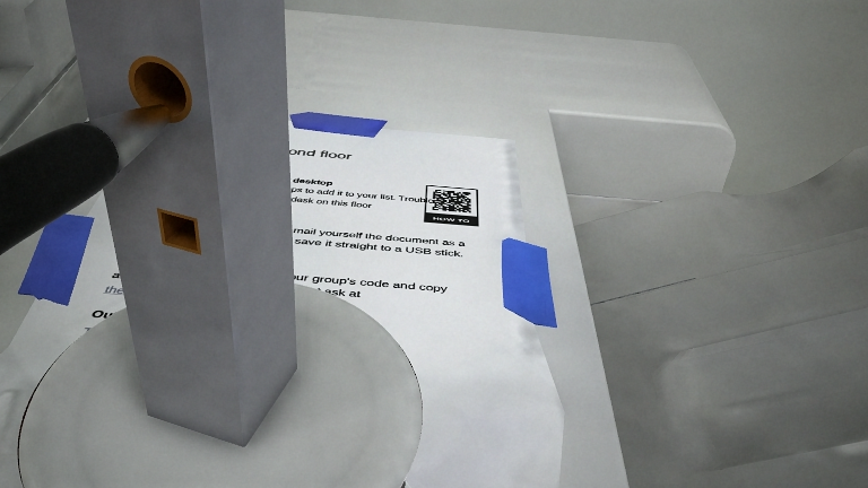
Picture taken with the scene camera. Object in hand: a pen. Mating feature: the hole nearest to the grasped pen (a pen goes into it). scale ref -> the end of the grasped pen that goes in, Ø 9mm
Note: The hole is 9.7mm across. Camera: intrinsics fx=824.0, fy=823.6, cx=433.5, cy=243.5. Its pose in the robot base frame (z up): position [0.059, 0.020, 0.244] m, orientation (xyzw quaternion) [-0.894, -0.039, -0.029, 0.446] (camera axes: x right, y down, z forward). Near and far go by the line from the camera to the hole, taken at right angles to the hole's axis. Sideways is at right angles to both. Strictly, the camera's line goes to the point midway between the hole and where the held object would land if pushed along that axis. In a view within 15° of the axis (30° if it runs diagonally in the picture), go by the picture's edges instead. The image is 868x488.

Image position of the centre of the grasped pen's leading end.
[162, 114]
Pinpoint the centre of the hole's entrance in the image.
[159, 90]
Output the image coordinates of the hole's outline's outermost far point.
[143, 102]
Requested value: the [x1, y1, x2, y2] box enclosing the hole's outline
[134, 62, 186, 116]
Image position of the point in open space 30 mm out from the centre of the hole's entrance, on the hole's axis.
[34, 179]
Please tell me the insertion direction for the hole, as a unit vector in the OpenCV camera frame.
[0.31, -0.55, 0.77]
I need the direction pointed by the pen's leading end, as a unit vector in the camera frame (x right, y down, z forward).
[0.30, -0.45, 0.84]
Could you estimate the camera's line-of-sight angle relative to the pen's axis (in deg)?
40
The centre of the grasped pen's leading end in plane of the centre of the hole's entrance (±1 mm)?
yes
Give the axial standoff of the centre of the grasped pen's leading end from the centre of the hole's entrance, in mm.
0
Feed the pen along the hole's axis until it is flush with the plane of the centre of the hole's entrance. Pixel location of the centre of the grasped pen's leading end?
[163, 113]
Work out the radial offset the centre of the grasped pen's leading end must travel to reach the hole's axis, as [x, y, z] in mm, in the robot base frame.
[-0.1, 0.0, 4.3]
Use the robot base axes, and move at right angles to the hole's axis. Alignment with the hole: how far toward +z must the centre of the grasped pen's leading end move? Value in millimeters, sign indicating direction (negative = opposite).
4
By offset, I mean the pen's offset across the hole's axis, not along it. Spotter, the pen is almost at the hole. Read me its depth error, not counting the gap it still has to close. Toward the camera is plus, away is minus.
-3 mm
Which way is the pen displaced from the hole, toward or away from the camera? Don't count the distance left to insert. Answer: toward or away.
away
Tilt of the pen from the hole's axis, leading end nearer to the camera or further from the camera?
further
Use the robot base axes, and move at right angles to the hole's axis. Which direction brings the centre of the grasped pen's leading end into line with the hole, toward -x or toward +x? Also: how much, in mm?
0 mm
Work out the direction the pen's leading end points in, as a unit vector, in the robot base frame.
[0.27, 0.96, -0.12]
